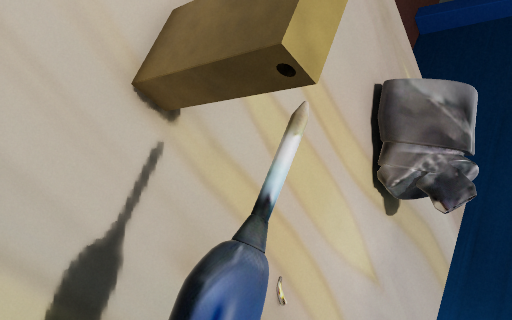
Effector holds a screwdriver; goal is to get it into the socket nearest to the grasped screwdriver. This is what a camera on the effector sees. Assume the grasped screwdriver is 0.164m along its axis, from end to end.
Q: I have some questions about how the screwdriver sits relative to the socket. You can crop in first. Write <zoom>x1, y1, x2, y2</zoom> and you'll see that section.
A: <zoom>210, 20, 370, 180</zoom>
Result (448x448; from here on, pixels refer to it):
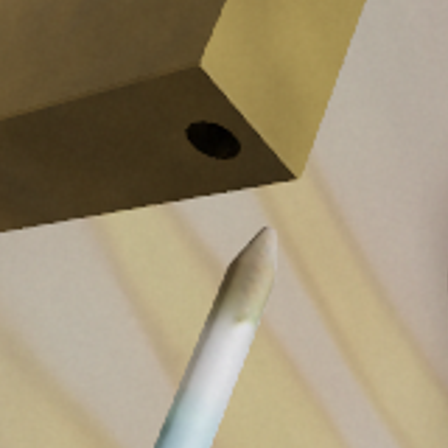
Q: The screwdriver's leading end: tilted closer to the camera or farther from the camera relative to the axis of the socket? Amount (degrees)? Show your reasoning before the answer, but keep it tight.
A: Leading end at (269,228)
20 mm back along its center line: (211,381)
If it were straight, that would be at (214,378)
The difference has a component of 4.2 px farther from the camera
At about 3.82 px/mm, that's 4.2 / 3.82 = 1.1 mm
Its rear end leans asin(1.1 / 20) = 3° that way, so its leading end points closer to the camera
Answer: 3 degrees closer
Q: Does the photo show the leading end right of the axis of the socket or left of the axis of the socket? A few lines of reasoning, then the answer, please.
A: Leading end at (269,228), socket at (213,140)
Gap along the axis ≈ 8.3 mm
Pushed straight in, it lands at (291,171)
Its miss has a component of 83.5 px right
Scale that way ≈ 8.56 px/mm
Offset = 83.5 / 8.56 = 9.8 mm
Answer: Right
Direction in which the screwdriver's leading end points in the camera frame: [0.35, -0.88, 0.33]
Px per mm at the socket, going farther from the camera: 4.9
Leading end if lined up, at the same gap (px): (190,197)
